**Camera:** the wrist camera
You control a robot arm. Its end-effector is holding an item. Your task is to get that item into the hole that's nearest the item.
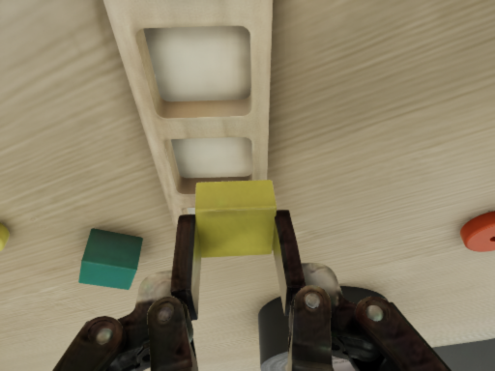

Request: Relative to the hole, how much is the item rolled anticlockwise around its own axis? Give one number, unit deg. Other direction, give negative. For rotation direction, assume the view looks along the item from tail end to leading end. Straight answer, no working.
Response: -2
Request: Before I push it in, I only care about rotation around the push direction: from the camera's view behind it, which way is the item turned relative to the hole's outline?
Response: Clockwise
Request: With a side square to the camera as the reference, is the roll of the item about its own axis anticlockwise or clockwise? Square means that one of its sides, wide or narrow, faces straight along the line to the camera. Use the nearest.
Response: clockwise
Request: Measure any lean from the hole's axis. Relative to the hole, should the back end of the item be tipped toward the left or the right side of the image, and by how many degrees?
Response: Toward the left side, 3 degrees
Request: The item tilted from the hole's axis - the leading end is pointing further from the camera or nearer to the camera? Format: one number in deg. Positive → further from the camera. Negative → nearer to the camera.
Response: 7
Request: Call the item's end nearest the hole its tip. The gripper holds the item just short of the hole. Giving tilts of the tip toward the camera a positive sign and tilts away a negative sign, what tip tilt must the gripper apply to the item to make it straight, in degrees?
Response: +7°
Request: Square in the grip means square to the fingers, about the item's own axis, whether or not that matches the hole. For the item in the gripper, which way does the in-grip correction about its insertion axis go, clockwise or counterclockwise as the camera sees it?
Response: counterclockwise
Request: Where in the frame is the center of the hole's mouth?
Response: (211, 168)
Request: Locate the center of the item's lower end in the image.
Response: (234, 205)
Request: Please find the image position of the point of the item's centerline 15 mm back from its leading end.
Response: (236, 231)
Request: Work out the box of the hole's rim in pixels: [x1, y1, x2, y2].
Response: [163, 137, 252, 194]
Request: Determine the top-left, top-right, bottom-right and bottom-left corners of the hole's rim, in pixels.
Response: (163, 139), (252, 137), (252, 192), (177, 194)
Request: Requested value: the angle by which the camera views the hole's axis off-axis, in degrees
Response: 47°
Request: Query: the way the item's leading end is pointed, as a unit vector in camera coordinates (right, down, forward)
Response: [-0.08, -0.68, 0.73]
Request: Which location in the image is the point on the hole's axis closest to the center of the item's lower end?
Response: (209, 205)
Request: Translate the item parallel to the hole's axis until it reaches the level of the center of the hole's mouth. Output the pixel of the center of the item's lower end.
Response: (234, 168)
